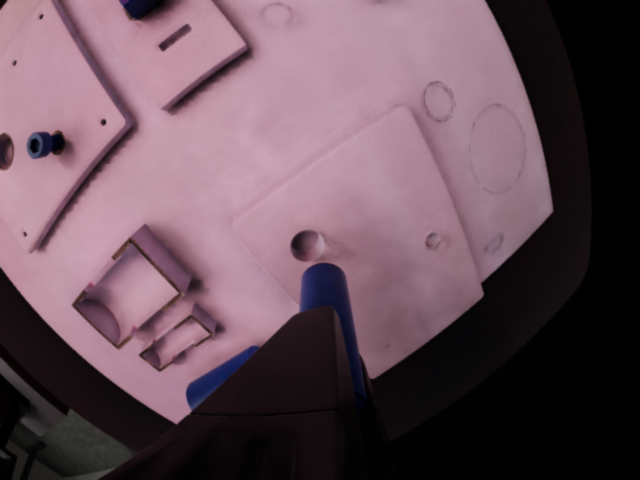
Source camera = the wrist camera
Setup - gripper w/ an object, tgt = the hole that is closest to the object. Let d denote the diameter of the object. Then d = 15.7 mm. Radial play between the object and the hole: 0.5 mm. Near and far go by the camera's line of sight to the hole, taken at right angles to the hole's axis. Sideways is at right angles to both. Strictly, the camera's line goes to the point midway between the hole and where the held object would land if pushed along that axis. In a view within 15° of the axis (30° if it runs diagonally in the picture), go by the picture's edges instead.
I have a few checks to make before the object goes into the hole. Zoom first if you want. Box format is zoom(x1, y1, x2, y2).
zoom(230, 180, 380, 330)
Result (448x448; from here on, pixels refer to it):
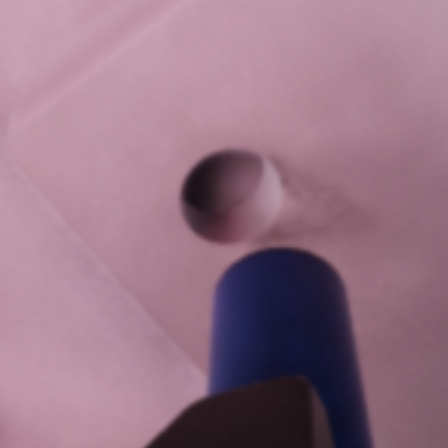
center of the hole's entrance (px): [231, 197]
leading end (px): [280, 302]
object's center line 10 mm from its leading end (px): [283, 356]
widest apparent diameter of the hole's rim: 102 px
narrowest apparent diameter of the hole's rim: 92 px
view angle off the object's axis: 35°
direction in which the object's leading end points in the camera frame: [-0.02, -0.45, 0.90]
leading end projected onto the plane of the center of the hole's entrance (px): [217, 171]
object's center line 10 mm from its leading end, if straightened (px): [301, 347]
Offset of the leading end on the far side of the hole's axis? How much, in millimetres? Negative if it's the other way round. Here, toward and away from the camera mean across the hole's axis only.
-5.3
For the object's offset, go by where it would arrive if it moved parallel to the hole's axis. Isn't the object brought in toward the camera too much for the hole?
Yes
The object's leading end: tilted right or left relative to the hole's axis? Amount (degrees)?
13° right
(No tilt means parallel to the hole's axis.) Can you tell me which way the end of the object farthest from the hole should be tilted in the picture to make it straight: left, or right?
Right
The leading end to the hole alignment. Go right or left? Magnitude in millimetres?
0.2 mm right
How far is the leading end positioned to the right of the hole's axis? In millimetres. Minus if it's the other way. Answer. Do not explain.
-0.2
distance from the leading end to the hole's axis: 5.3 mm
